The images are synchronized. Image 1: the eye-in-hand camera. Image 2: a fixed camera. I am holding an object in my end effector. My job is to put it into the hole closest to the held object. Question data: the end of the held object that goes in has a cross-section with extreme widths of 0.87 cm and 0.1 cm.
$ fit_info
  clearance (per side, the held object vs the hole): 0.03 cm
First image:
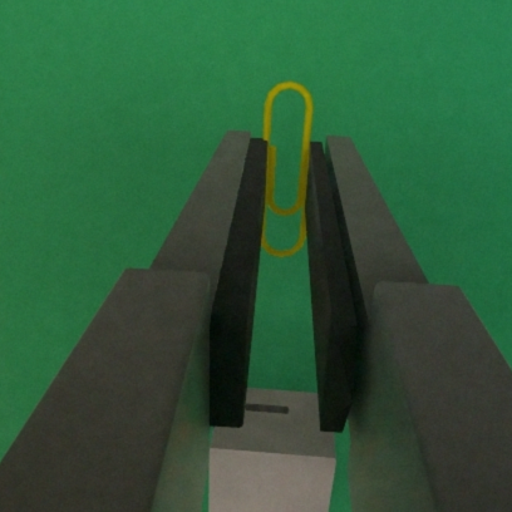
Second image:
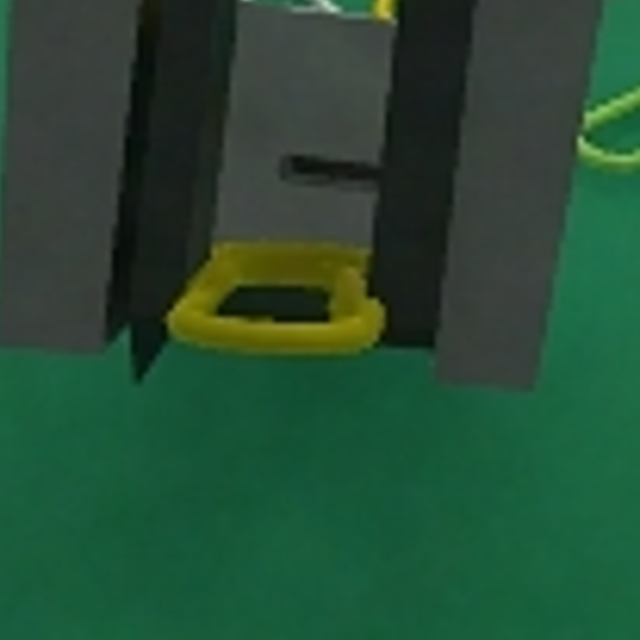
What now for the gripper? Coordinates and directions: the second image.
Twist the object 3° clockwise, as seen from its tail end. Move the object 0.8 mm right and 1.9 mm up in the image. Then guide it straight in.
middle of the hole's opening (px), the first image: (267, 408)
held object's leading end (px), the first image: (280, 257)
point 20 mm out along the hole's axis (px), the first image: (272, 334)
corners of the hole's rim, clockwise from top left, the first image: (245, 403), (289, 406), (289, 414), (244, 410)
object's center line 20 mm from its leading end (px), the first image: (288, 156)
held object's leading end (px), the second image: (307, 253)
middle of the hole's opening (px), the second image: (355, 177)
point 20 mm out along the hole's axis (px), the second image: (340, 194)
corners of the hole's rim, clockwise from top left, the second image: (278, 152), (436, 172), (432, 201), (274, 181)
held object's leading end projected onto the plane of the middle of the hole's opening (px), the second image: (342, 208)
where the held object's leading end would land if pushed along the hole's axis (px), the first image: (270, 400)
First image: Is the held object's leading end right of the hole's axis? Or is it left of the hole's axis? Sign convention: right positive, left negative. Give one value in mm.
+0.5
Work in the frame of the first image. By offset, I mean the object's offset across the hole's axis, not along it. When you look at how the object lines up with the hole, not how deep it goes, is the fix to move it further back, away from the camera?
No
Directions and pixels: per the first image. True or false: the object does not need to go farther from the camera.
True
